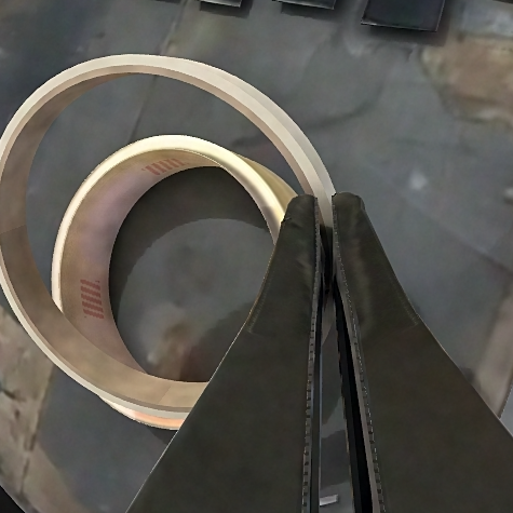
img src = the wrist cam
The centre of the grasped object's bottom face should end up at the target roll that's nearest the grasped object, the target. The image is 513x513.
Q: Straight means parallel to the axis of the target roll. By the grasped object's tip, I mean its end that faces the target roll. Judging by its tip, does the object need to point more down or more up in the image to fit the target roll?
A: down

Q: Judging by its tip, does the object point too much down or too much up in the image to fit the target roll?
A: up

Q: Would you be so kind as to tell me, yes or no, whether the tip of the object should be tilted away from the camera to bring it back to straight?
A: No

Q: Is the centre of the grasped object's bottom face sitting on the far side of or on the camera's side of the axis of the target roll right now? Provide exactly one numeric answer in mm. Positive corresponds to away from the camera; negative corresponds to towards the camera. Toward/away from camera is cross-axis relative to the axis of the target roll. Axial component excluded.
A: -21.0

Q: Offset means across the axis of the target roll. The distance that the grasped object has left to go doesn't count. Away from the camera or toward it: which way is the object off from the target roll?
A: toward
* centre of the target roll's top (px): [153, 281]
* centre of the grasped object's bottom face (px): [159, 239]
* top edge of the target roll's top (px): [164, 133]
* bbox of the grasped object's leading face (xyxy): [14, 57, 344, 394]
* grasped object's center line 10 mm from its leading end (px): [142, 252]
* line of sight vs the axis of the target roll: 38 degrees
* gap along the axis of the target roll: 25.3 mm
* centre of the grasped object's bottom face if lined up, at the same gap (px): [92, 277]
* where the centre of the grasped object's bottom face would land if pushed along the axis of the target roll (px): [215, 247]
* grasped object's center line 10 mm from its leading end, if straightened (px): [132, 235]
